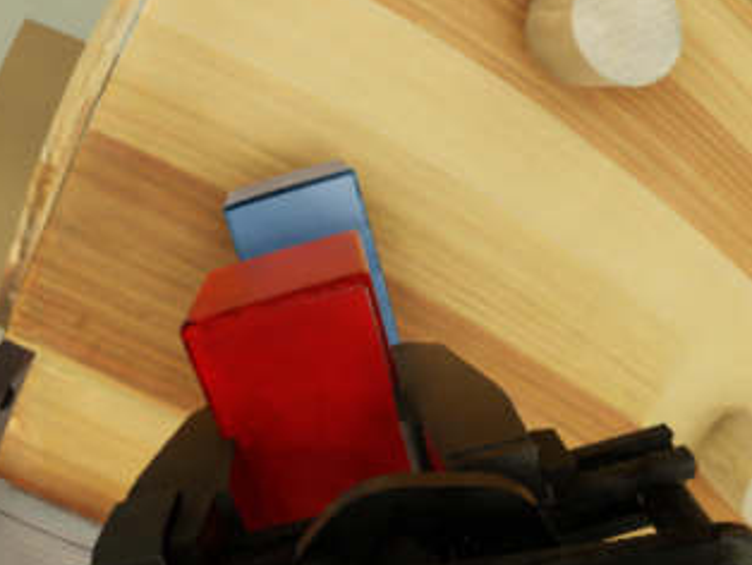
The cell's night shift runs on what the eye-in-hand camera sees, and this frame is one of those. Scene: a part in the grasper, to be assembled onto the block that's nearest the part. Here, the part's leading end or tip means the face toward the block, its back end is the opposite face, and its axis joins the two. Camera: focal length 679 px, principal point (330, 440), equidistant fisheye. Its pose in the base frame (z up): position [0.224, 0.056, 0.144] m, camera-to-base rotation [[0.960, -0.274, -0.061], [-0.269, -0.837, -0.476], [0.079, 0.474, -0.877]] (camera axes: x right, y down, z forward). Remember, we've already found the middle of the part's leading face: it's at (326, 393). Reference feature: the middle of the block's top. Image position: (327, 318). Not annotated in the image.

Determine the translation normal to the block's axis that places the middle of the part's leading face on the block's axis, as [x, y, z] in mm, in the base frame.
[4.1, 8.4, 0.0]
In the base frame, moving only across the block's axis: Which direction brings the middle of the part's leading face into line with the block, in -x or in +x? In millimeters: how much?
+x, 4 mm
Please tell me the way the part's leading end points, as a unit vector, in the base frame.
[0.07, 0.02, -1.00]
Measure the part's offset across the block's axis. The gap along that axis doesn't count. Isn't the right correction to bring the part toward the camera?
Yes
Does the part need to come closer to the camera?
Yes.
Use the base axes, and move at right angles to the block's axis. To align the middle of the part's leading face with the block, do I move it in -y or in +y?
+y
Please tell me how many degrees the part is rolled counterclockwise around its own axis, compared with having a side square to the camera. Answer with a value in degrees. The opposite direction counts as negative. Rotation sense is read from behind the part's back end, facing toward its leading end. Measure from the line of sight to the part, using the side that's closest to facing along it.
14
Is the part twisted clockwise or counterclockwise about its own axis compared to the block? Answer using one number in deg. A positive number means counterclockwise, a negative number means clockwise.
0
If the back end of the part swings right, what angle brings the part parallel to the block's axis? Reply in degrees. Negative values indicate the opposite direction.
4
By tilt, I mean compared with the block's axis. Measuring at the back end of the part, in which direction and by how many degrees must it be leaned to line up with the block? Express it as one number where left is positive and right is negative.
-4°
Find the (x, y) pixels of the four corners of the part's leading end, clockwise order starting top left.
(204, 272), (357, 227), (428, 495), (301, 526)
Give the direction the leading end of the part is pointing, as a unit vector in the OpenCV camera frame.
[-0.02, -0.51, 0.86]
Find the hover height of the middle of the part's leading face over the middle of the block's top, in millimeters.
19 mm
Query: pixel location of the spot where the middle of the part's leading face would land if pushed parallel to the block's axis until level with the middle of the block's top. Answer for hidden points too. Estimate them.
(319, 357)
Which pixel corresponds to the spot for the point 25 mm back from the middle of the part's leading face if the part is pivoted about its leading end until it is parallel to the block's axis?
(337, 455)
